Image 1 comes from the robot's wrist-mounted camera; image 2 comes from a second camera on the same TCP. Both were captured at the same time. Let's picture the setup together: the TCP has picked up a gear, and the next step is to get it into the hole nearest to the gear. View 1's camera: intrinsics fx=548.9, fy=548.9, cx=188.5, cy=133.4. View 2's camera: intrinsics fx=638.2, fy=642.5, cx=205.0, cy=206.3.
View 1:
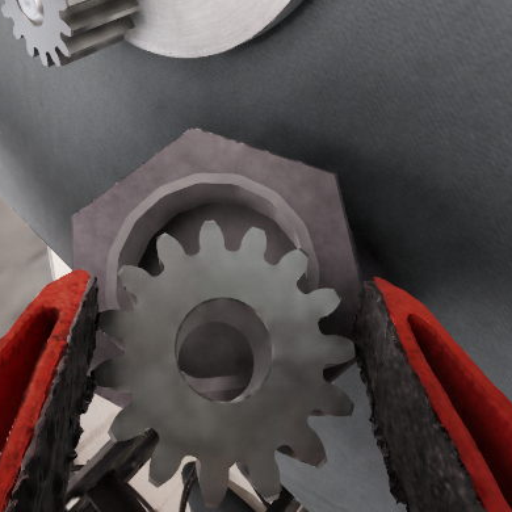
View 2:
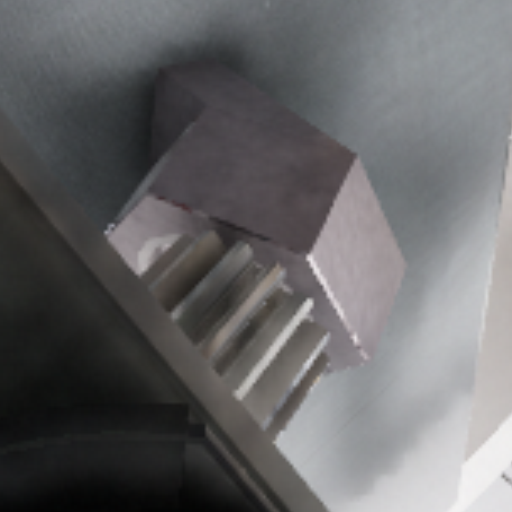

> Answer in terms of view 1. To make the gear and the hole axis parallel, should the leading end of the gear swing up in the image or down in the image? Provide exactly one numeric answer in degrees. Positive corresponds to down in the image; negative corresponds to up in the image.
-1.0
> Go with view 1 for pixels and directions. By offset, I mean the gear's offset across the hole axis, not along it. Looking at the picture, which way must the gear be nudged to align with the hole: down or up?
Up
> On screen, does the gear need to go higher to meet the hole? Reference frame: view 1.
Yes
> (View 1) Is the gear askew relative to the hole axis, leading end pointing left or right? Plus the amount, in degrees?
left, 11.6°
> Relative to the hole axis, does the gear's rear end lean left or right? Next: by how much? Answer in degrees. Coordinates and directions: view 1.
right, 11.6°
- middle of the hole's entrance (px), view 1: [208, 273]
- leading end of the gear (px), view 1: [215, 361]
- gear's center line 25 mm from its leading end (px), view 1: [224, 348]
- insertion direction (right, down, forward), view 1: [0.19, 0.43, 0.88]
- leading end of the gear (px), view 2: [245, 307]
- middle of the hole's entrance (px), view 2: [223, 302]
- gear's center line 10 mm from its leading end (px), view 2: [218, 339]
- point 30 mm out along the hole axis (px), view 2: [165, 408]
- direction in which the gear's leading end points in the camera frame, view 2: [0.60, -0.57, 0.56]
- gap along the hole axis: 8 mm
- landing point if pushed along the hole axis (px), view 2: [259, 279]
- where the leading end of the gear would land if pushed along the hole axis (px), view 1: [221, 363]
